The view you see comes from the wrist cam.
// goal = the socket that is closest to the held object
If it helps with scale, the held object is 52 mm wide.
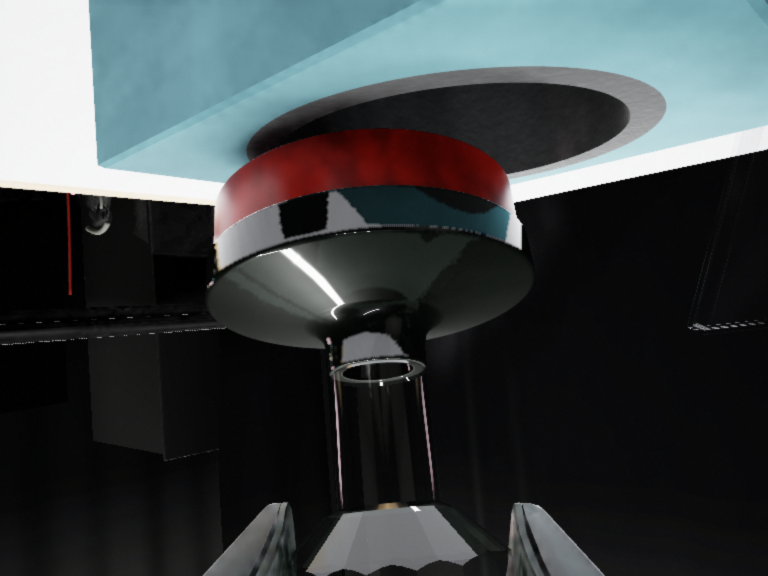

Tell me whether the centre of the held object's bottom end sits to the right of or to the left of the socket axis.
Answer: left
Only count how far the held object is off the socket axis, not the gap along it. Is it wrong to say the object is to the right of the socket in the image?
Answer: Yes
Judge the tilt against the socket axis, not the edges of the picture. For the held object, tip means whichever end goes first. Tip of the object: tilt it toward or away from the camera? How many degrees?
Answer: Toward, 18°
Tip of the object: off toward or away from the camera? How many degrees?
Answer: Away, 18°
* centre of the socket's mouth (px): (449, 147)
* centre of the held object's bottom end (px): (364, 214)
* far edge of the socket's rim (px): (443, 183)
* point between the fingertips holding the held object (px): (396, 543)
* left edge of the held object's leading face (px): (221, 230)
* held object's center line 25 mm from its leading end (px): (376, 356)
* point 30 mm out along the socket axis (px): (464, 323)
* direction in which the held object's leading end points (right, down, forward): [-0.09, -0.93, 0.36]
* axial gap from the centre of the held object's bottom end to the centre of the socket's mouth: 10.3 mm
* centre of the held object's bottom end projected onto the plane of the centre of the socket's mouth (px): (360, 155)
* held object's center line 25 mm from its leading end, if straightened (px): (376, 361)
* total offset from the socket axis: 15.4 mm
